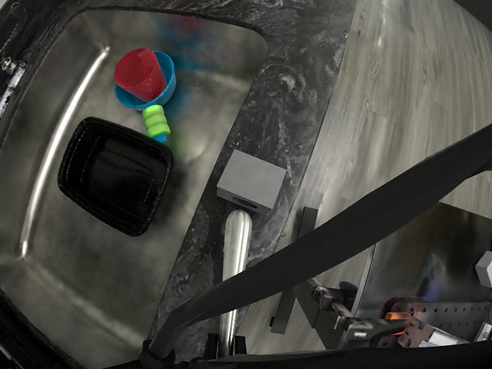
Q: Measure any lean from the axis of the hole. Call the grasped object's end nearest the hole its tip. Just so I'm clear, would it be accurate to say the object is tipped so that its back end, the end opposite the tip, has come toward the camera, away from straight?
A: Yes
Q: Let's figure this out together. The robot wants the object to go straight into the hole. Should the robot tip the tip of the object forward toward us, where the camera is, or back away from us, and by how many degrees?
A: Forward toward us, 9.6 degrees.
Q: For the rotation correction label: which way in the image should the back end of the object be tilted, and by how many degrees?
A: Left, 15.0°
